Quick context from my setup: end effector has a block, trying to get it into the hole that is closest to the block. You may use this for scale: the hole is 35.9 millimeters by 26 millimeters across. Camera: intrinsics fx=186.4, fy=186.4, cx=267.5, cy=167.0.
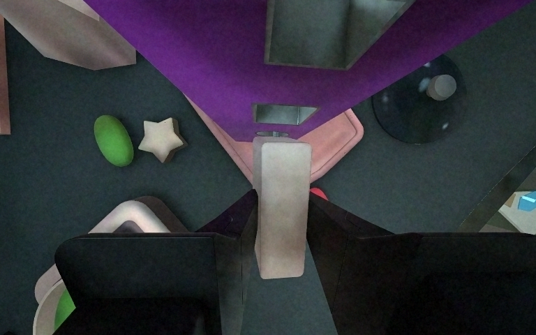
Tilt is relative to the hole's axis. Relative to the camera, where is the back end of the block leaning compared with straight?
Away from the camera
